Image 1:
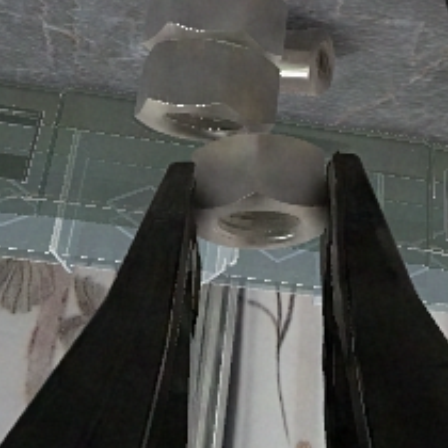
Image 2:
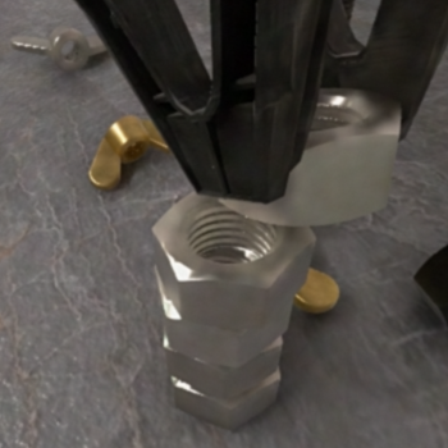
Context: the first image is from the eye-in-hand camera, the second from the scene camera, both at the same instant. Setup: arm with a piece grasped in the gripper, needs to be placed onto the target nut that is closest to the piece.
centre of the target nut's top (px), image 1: (202, 127)
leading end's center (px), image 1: (258, 159)
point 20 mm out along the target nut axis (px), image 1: (185, 242)
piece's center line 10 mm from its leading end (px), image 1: (259, 212)
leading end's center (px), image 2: (301, 192)
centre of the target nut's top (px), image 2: (230, 226)
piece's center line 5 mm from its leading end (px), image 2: (303, 162)
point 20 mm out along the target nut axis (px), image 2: (235, 117)
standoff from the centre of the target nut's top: 4 mm
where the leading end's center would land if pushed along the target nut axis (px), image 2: (298, 209)
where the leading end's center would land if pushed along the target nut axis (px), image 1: (261, 140)

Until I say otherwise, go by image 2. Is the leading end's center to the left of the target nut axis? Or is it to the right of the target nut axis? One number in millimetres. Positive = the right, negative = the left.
10

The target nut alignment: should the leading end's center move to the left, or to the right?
left

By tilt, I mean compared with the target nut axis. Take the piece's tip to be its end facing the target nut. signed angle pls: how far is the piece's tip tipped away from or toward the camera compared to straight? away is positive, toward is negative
-12°

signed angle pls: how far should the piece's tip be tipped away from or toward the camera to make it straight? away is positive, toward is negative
+12°

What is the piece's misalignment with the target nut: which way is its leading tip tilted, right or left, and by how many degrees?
Right, 5 degrees

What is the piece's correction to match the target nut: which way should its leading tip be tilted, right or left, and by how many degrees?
Left, 5 degrees

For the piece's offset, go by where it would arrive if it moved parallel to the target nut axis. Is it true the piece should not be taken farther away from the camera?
Yes

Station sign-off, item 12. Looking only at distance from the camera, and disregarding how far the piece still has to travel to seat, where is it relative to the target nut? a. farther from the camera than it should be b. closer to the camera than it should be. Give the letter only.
a

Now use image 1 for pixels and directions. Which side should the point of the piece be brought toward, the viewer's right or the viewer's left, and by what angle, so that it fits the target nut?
The viewer's right, 6°

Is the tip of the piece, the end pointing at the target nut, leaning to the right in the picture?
No

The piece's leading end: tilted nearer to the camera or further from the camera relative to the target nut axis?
further

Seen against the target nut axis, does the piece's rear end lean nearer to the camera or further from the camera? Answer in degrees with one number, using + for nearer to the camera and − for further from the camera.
12
